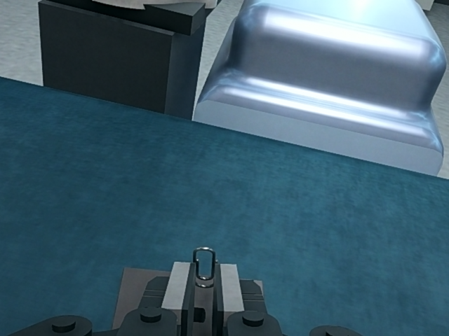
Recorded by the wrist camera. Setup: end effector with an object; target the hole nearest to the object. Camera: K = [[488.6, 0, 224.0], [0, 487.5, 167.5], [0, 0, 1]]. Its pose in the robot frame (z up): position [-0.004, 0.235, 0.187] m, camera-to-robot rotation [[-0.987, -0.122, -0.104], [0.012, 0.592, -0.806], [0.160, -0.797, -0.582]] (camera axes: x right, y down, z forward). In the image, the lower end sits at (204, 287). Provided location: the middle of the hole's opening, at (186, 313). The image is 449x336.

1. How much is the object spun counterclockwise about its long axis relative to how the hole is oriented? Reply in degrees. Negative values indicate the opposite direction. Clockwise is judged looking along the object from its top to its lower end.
-3

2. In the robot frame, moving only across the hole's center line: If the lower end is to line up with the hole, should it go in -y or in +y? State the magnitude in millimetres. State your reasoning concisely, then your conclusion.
Move right ≈ -4.2 mm, along [-0.99, 0.12, 0.00]
Move away from the camera ≈ -9.9 mm, along [-0.12, -0.99, 0.00]
y: -4.2 × 0.12 + -9.9 × -0.99 = 9.3 mm
Answer: +y, 9.3 mm

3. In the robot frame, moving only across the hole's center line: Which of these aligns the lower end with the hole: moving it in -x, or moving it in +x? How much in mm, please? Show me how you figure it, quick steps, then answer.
Move right ≈ -4.2 mm, along [-0.99, 0.12, 0.00]
Move away from the camera ≈ -9.9 mm, along [-0.12, -0.99, 0.00]
x: -4.2 × -0.99 + -9.9 × -0.12 = 5.3 mm
Answer: +x, 5.3 mm

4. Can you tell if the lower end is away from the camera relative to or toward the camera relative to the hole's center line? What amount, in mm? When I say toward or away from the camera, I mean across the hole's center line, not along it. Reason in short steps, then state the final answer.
Lower end at (204, 287), hole at (186, 313)
Gap along the axis ≈ 3.3 mm
Pushed straight in, it lands at (203, 293)
Its miss has a component of 23.3 px away from the camera
Scale that way ≈ 2.36 px/mm
Offset = 23.3 / 2.36 = 9.9 mm
Answer: Away, 9.9 mm

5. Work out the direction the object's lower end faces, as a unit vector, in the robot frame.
[-0.11, -0.28, -0.95]

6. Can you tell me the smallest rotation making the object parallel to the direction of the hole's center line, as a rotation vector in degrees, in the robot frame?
[16, -7, 0]

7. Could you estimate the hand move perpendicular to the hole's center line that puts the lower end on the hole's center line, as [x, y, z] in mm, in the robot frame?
[5.4, 9.3, 0.0]

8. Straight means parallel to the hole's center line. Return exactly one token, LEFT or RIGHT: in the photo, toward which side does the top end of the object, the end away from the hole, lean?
LEFT

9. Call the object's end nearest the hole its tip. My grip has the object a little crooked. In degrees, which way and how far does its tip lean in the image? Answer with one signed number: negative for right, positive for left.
-5°

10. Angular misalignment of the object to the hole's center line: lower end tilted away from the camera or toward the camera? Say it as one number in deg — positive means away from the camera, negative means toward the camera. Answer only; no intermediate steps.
17

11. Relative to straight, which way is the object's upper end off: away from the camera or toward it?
Its upper end is off toward the camera.

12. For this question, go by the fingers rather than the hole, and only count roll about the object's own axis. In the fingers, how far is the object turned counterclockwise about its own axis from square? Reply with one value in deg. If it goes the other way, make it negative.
-2

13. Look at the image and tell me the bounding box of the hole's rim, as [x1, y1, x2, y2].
[166, 304, 205, 322]

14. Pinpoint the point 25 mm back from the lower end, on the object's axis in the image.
(205, 253)

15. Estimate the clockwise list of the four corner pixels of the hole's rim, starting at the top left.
(168, 304), (205, 308), (205, 322), (166, 319)

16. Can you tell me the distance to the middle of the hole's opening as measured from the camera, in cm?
17.2 cm

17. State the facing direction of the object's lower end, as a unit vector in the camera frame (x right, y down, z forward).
[-0.04, 0.61, 0.79]

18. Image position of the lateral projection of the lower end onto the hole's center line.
(187, 307)
